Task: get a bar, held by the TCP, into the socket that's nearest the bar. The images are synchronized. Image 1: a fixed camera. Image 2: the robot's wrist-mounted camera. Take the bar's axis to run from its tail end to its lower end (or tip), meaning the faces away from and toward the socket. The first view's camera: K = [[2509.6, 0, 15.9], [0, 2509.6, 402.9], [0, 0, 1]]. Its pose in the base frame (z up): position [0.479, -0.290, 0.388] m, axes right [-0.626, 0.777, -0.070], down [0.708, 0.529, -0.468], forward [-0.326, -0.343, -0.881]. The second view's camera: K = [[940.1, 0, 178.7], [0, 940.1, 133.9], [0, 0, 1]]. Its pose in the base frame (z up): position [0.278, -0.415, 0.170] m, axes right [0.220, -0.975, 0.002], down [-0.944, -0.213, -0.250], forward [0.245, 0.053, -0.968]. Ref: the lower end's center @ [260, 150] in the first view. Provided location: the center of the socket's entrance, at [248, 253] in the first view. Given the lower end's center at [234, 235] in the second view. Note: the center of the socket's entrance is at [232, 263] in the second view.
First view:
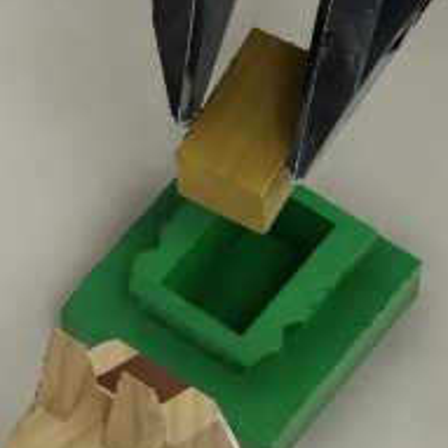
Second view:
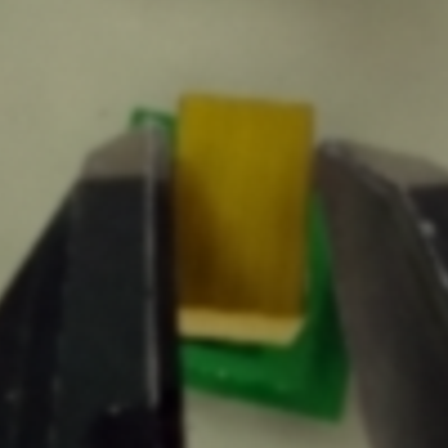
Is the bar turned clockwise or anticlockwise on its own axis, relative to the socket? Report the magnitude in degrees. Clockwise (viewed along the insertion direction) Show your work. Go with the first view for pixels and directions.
Across its lower end, its midline runs from [216, 129] to [304, 171]
Matched to the socket, that would run from [220, 125] to [301, 176]
So it's rolled about 7° anticlockwise
Answer: anticlockwise, 7°

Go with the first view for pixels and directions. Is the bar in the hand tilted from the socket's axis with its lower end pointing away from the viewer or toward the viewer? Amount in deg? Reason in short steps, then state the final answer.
If it were straight, the bar would be seen about 34° from end-on
It's seen about 27° from end-on
Its tail end leans 34 - 27 = 7° toward the viewer, so its lower end points away from the viewer
Answer: away, 7°

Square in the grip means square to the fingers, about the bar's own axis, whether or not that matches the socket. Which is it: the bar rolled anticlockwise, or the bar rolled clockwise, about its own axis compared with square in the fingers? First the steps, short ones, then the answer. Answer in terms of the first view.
Across its lower end, its midline runs from [216, 129] to [304, 171]
Square in the fingers, that would run from [213, 135] to [307, 166]
So it's rolled about 8° clockwise
Answer: clockwise

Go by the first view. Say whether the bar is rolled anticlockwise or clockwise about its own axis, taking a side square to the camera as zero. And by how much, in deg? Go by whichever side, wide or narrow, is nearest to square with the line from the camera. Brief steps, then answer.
Across its lower end, its midline runs from [216, 129] to [304, 171]
Square to the camera, that would run from [210, 154] to [310, 147]
So it's rolled about 32° clockwise
Answer: clockwise, 32°

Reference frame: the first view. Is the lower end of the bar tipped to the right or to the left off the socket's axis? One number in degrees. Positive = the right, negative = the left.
2

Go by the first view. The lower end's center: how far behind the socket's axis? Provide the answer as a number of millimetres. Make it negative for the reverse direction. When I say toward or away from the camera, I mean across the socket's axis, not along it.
-0.5
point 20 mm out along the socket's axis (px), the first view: [249, 190]
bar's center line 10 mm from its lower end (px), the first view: [258, 121]
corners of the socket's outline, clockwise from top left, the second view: [197, 168], [303, 192], [270, 363], [159, 337]
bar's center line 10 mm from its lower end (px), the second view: [238, 211]
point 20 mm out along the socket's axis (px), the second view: [241, 246]
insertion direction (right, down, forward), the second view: [0.00, 0.25, 0.97]
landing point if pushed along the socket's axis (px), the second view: [222, 264]
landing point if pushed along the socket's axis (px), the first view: [257, 256]

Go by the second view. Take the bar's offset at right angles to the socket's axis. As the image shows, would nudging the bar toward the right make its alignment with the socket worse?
No

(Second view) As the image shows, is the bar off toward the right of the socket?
No
